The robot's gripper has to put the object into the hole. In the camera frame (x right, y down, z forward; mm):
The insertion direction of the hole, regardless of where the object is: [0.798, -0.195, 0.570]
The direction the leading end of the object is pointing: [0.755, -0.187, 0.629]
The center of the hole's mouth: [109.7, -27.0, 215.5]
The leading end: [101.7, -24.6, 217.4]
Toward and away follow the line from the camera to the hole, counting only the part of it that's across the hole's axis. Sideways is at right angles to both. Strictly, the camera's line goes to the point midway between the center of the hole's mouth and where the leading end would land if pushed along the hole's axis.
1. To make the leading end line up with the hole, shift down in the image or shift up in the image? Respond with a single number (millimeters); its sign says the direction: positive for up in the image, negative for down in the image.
0
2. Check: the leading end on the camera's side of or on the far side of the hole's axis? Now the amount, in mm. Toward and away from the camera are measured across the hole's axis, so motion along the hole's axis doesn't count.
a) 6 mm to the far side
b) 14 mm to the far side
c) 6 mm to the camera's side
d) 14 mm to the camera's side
a
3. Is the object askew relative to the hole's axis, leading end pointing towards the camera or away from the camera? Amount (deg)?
4 degrees away
